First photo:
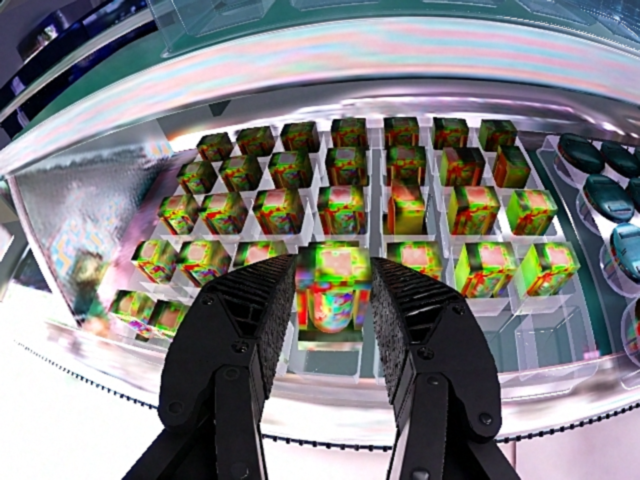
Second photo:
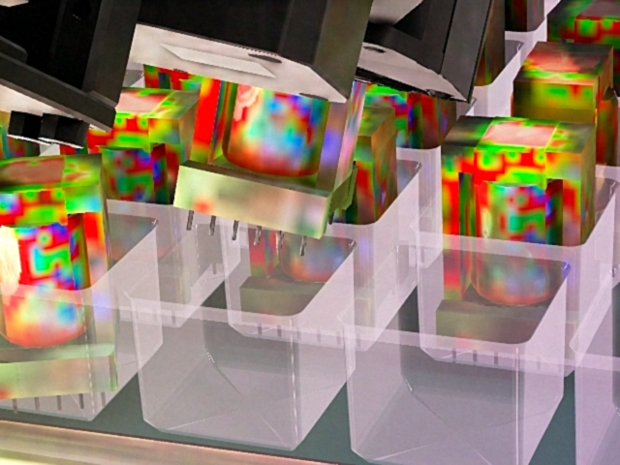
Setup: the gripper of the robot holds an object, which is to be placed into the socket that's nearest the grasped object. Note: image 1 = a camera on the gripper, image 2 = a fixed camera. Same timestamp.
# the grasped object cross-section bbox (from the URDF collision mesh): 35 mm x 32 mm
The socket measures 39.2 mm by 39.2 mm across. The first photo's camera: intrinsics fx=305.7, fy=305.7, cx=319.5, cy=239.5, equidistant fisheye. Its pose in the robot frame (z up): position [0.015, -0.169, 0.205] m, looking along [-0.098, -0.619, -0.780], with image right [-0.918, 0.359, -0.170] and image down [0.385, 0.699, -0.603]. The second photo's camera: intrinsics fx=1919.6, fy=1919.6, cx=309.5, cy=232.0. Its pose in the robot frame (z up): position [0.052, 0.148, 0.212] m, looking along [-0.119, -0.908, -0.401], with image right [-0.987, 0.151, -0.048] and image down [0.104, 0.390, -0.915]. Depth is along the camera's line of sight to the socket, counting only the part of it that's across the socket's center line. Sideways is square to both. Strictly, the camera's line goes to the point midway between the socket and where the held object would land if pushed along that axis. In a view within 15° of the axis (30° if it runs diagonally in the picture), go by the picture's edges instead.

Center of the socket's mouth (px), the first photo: (325, 340)
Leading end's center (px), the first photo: (329, 327)
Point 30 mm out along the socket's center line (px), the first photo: (316, 320)
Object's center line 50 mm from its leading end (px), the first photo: (333, 265)
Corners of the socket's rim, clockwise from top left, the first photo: (297, 306), (363, 310), (357, 376), (286, 370)
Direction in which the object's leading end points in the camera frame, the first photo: [-0.01, 0.75, 0.66]
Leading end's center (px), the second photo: (261, 226)
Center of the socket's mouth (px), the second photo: (242, 267)
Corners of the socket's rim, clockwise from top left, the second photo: (119, 295), (195, 222), (360, 240), (296, 317)
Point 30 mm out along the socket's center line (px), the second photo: (234, 139)
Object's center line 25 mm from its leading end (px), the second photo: (280, 116)
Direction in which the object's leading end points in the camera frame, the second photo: [-0.17, 0.95, 0.26]
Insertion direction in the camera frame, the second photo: [0.05, 0.91, 0.40]
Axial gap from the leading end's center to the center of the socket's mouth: 7.7 mm
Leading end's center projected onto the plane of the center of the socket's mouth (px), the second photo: (263, 258)
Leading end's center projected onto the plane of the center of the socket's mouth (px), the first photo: (331, 331)
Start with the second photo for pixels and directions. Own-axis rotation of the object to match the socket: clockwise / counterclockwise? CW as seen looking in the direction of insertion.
Clockwise
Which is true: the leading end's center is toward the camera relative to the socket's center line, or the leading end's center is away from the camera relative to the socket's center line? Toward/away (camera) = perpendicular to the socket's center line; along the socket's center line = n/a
Away
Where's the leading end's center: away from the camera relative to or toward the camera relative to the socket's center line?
Away
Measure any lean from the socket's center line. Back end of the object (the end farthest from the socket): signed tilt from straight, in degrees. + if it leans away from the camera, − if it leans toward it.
7.6°
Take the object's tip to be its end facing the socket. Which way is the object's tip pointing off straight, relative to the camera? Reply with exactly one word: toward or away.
toward
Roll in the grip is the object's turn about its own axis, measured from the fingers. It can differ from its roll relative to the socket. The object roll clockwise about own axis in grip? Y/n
No
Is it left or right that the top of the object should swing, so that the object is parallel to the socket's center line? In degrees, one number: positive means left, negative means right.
12.9
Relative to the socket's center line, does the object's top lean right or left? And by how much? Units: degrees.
Right, 12.9°
